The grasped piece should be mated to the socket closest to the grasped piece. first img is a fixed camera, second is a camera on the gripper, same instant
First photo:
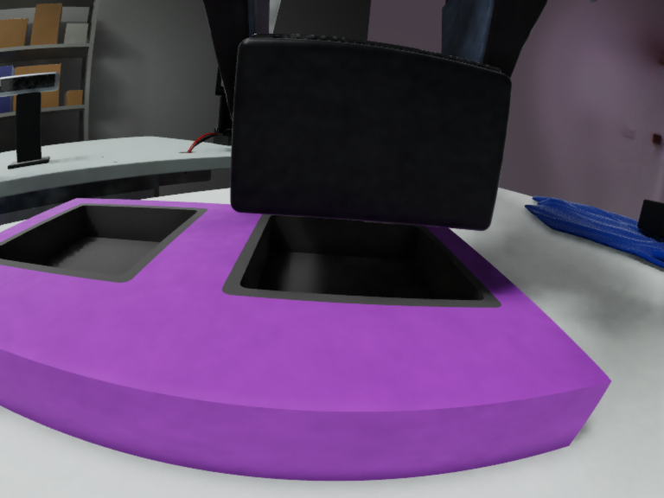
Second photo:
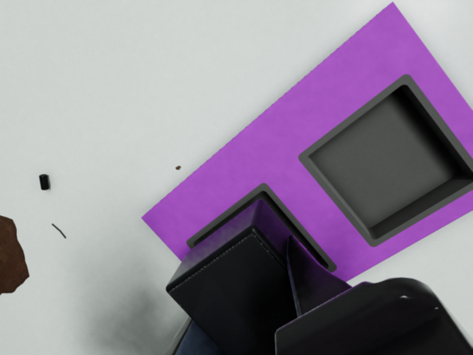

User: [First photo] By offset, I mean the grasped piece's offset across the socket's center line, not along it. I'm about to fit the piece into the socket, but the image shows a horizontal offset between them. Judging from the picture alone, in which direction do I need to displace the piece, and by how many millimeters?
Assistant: Right, 2.2 mm.
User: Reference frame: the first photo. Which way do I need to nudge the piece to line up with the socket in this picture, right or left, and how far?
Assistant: Right, 2.2 mm
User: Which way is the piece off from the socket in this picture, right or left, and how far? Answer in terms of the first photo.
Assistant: Left, 2.2 mm
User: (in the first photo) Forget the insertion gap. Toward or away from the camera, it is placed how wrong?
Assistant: Too much toward the camera
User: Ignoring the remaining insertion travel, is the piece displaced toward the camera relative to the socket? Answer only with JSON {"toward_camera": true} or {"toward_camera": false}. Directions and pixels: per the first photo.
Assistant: {"toward_camera": true}
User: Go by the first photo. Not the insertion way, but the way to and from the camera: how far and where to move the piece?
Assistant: 2.7 mm farther from the camera
